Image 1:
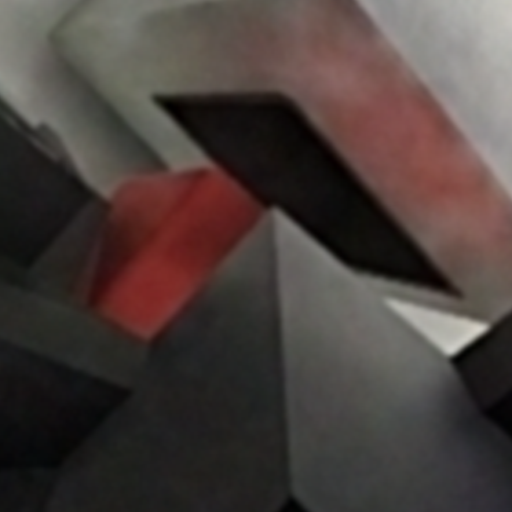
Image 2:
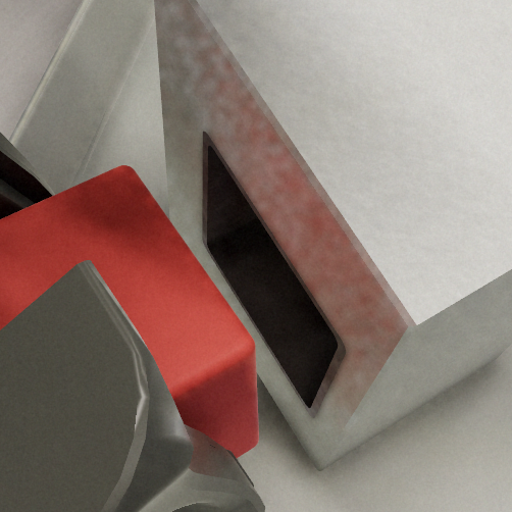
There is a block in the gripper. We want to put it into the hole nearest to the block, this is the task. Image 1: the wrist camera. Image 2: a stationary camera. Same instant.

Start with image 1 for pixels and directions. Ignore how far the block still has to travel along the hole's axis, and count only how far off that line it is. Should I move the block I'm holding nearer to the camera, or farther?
I should move it farther.
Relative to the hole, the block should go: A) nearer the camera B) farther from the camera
B
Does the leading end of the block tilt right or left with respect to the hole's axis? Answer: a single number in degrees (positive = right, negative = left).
-1.3
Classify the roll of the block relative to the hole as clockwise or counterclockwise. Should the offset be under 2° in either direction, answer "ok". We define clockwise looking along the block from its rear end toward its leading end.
Counterclockwise
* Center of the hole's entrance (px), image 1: (297, 191)
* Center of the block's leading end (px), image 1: (261, 254)
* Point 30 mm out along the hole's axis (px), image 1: (163, 355)
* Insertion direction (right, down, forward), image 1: [0.62, -0.71, 0.33]
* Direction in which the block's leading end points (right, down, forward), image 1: [0.60, -0.72, 0.34]
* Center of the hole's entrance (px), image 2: (263, 287)
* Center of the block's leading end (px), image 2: (200, 310)
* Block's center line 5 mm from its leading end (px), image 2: (171, 325)
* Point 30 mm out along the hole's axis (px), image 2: (90, 379)
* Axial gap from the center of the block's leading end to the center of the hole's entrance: 11.3 mm
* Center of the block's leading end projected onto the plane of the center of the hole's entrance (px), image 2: (263, 276)
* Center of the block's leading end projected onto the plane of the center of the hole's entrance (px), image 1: (310, 192)
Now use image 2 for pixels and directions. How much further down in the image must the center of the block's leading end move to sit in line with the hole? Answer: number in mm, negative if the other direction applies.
1.5
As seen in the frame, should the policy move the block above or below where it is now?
Below
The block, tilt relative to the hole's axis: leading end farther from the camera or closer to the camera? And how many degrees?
1.0° farther
